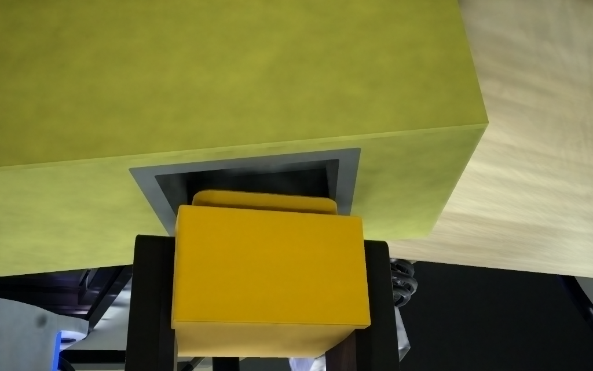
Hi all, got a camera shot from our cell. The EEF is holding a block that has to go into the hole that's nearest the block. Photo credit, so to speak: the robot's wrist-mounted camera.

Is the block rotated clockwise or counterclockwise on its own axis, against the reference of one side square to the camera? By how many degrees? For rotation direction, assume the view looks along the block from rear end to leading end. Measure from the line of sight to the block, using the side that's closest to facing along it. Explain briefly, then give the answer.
Across its leading end, its midline runs from [188, 215] to [321, 223]
Square to the camera, that would run from [188, 220] to [323, 219]
So it's rolled about 11° clockwise
So: 11° clockwise
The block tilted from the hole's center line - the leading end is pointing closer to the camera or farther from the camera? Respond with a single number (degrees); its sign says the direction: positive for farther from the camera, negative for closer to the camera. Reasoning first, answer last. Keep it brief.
Leading end at [256, 219]
20 mm back along its center line: [257, 321]
If it were straight, that would be at [263, 321]
The difference has a component of 0.1 px closer to the camera
At about 1.18 px/mm, that's 0.1 / 1.18 = 0.1 mm
Its rear end leans asin(0.1 / 20) = 0° that way
So: 0
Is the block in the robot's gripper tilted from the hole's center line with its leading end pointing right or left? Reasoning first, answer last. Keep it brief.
Leading end at [256, 219]
20 mm back along its center line: [257, 321]
If it were straight, that would be at [263, 321]
The difference has a component of 6.4 px left
At about 5.47 px/mm, that's 6.4 / 5.47 = 1.2 mm
Its rear end leans asin(1.2 / 20) = 3° that way, so its leading end points right
So: right
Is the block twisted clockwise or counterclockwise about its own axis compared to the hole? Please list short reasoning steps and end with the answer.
Across its leading end, its midline runs from [188, 215] to [321, 223]
Matched to the hole, that would run from [189, 222] to [323, 217]
So it's rolled about 15° clockwise
So: clockwise
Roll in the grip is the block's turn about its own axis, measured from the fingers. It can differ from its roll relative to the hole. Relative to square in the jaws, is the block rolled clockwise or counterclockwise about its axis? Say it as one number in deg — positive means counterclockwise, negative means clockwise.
-4
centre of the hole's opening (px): [254, 203]
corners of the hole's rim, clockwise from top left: [153, 175], [339, 158], [332, 224], [187, 238]
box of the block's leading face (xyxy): [183, 187, 341, 245]
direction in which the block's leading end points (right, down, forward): [-0.03, -0.91, 0.42]
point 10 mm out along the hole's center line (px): [257, 250]
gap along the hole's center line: 3.6 mm
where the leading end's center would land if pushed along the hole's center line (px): [255, 202]
